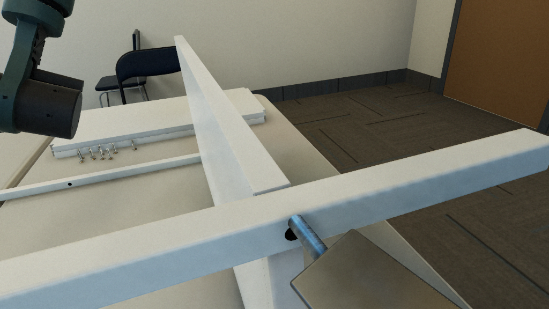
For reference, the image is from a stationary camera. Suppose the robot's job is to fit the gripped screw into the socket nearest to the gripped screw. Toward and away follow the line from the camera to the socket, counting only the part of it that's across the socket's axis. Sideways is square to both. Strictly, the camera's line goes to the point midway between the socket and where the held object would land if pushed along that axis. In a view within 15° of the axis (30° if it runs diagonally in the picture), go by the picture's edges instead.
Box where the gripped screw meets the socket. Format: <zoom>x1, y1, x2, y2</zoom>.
<zoom>230, 150, 370, 290</zoom>
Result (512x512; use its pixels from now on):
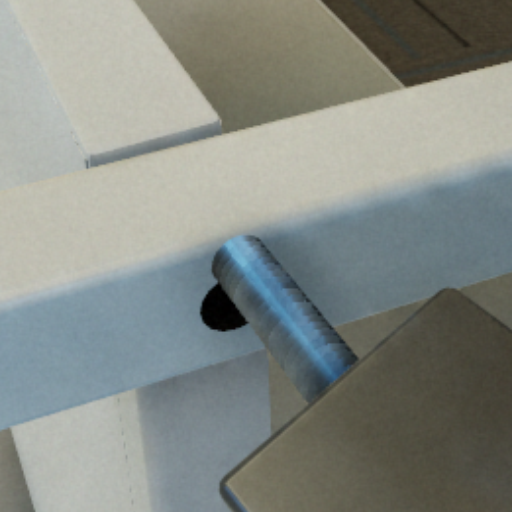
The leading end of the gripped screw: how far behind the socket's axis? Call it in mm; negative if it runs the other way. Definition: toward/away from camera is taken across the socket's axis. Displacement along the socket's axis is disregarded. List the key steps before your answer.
Leading end at (234, 255), socket at (233, 302)
Gap along the axis ≈ 5.1 mm
Pushed straight in, it lands at (211, 218)
Its miss has a component of 83.5 px toward the viewer
Scale that way ≈ 8.27 px/mm
Offset = 83.5 / 8.27 = 10.1 mm
So: -10.1
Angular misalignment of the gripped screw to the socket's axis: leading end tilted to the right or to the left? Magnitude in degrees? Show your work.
Leading end at (234, 255)
10 mm back along its center line: (296, 334)
If it were straight, that would be at (287, 339)
The difference has a component of 10.2 px to the right
At about 13.63 px/mm, that's 10.2 / 13.63 = 0.7 mm
Its tail end leans asin(0.7 / 10) = 4° that way, so its leading end points to the left
So: 4° left
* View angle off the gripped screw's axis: 46°
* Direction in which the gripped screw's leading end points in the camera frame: [-0.40, -0.40, 0.82]
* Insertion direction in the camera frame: [-0.33, -0.44, 0.84]
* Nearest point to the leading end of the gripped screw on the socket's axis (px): (256, 341)
